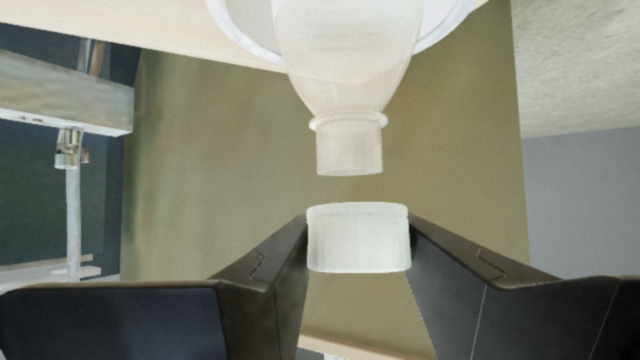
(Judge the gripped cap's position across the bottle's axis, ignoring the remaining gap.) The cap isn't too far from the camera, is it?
No, it isn't.
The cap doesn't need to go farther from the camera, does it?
Yes, it does.
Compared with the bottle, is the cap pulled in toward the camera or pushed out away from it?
Pulled in
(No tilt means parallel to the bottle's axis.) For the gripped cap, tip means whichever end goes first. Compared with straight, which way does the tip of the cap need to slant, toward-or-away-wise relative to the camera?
Toward the camera
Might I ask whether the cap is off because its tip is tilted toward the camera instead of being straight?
No
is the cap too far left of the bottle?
no
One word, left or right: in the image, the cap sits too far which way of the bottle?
right
